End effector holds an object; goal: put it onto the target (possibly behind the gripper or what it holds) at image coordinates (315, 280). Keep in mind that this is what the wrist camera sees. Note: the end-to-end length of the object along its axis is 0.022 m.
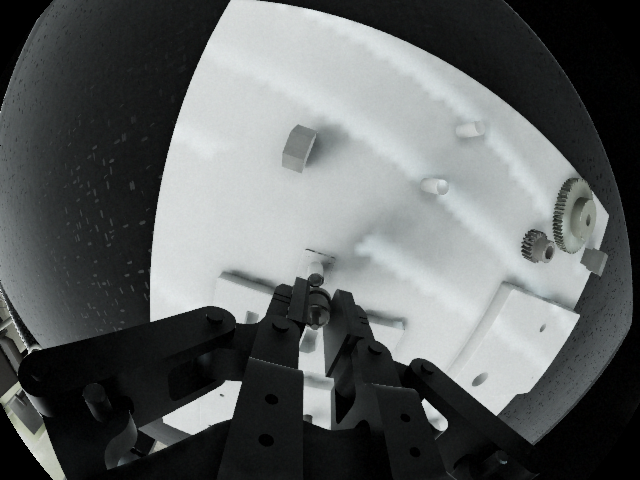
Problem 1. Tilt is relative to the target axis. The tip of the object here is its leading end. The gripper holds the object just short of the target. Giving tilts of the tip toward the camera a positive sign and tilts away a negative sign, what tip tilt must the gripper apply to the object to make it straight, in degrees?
-3°
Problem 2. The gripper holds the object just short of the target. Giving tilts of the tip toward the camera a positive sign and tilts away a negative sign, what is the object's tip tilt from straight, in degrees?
+3°
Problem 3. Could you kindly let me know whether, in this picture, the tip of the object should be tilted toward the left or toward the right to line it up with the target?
The tip should be tilted toward the left.
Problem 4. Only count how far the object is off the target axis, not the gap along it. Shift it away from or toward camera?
Toward
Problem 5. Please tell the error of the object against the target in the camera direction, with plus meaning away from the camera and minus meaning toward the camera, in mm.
+9 mm
